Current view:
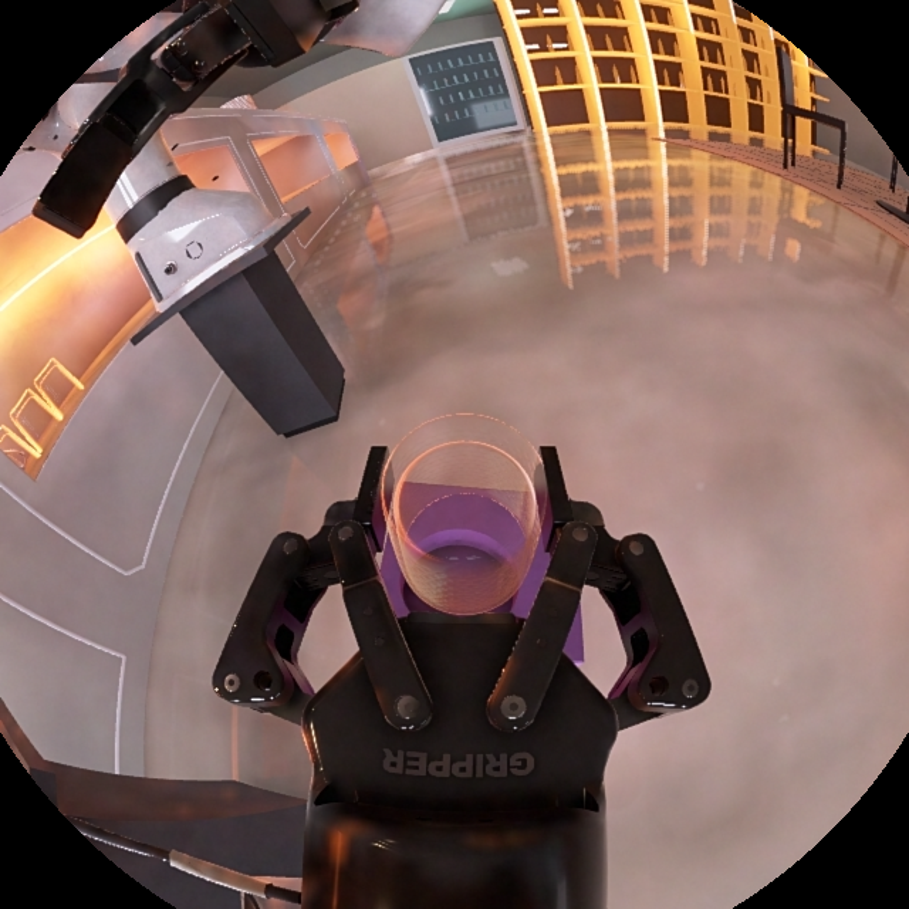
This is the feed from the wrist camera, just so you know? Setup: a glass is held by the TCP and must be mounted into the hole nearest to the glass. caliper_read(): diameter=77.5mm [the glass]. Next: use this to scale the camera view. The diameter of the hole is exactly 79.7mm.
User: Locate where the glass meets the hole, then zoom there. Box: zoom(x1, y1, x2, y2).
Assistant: zoom(300, 380, 640, 720)
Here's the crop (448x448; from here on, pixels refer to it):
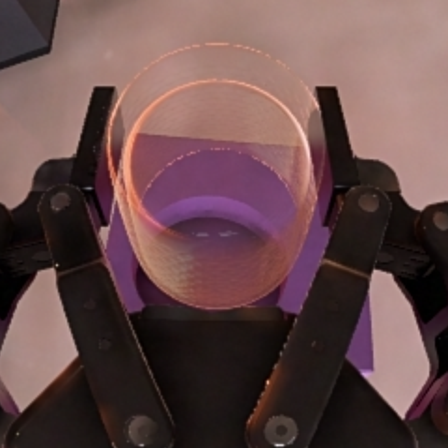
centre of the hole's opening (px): (210, 262)
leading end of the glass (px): (217, 223)
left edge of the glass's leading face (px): (132, 214)
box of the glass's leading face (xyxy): [131, 145, 302, 309]
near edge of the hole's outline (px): (201, 337)
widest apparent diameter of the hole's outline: 157 px
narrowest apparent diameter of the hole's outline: 141 px
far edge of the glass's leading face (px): (225, 145)
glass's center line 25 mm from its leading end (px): (217, 206)
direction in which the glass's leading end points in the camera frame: [0.03, 0.51, 0.86]
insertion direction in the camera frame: [-0.03, 0.69, 0.73]
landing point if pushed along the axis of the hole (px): (213, 255)

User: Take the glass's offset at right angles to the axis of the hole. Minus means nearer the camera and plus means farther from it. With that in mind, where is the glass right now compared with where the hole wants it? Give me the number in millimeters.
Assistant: +3.8 mm

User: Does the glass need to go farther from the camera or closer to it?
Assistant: Closer to the camera, by 3.8 mm.

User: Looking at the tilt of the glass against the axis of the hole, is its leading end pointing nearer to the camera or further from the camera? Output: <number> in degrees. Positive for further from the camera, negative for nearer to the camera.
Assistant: +13
